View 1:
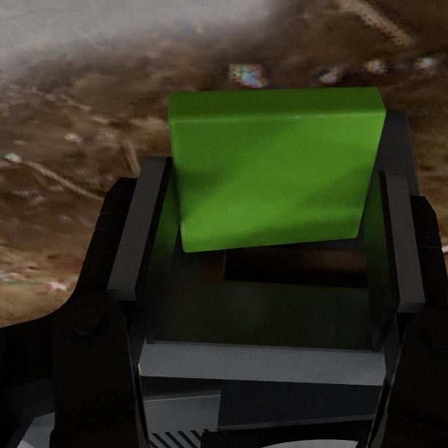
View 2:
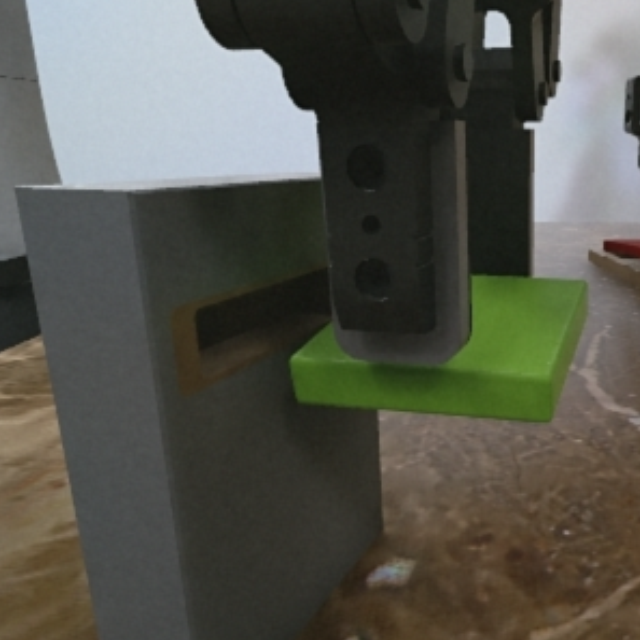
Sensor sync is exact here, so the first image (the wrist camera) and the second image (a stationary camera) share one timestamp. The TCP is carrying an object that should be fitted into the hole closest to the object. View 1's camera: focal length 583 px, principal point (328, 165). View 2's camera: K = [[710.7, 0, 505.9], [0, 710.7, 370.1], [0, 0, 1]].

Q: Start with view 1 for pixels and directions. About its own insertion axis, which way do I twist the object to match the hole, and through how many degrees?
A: Clockwise, through 10 degrees.
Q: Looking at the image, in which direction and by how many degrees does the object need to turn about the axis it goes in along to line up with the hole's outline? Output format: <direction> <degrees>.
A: clockwise 10
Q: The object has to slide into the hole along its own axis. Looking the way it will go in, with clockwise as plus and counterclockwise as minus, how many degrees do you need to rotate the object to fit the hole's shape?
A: +10°
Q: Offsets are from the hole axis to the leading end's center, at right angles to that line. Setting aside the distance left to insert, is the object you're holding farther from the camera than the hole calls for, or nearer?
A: Farther
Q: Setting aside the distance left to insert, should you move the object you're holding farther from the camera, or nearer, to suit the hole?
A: Nearer
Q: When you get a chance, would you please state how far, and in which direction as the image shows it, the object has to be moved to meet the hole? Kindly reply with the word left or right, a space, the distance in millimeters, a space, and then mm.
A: right 13.1 mm
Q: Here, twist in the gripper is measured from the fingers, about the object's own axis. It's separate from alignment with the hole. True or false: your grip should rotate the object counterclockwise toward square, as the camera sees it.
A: False
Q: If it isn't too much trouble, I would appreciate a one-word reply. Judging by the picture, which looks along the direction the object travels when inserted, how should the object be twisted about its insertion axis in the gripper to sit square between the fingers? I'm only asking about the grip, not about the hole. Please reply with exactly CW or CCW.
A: CW
